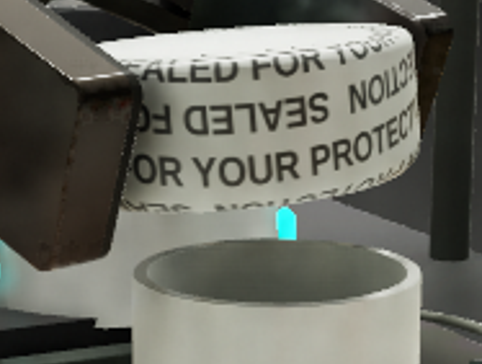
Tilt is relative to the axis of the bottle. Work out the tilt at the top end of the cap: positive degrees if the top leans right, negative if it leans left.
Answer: -5.3°
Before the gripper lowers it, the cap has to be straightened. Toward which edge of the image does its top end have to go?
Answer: Right
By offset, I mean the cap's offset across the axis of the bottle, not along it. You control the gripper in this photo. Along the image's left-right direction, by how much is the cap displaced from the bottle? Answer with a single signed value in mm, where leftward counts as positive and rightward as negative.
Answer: +4 mm
